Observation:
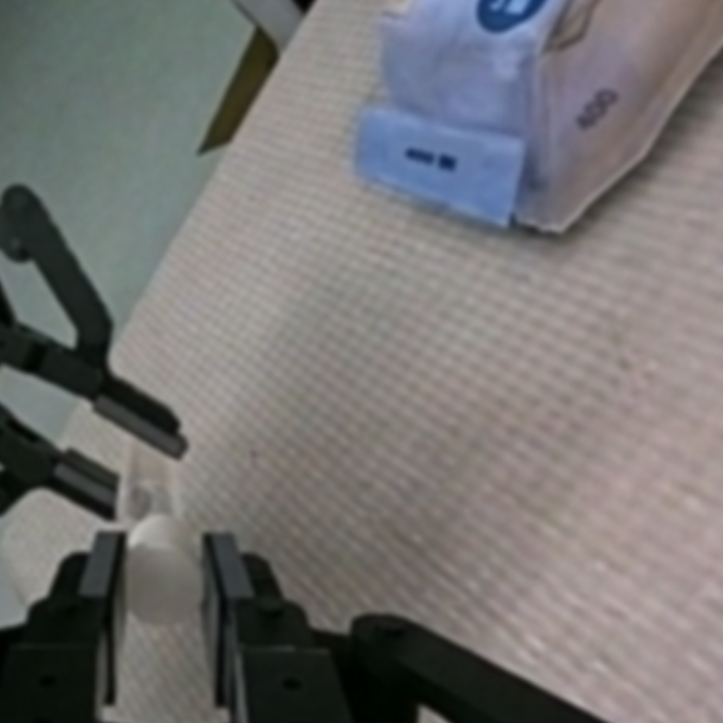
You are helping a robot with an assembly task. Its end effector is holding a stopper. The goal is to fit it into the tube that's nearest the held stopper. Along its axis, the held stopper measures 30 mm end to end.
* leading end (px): [161, 543]

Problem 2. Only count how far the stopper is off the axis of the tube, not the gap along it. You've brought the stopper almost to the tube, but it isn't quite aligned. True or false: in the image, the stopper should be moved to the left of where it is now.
True

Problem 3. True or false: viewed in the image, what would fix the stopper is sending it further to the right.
False
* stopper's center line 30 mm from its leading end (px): [162, 587]
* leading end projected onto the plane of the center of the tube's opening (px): [159, 513]
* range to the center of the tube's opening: 21.1 cm
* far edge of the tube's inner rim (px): [150, 541]
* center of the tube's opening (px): [149, 513]
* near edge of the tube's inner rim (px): [148, 484]
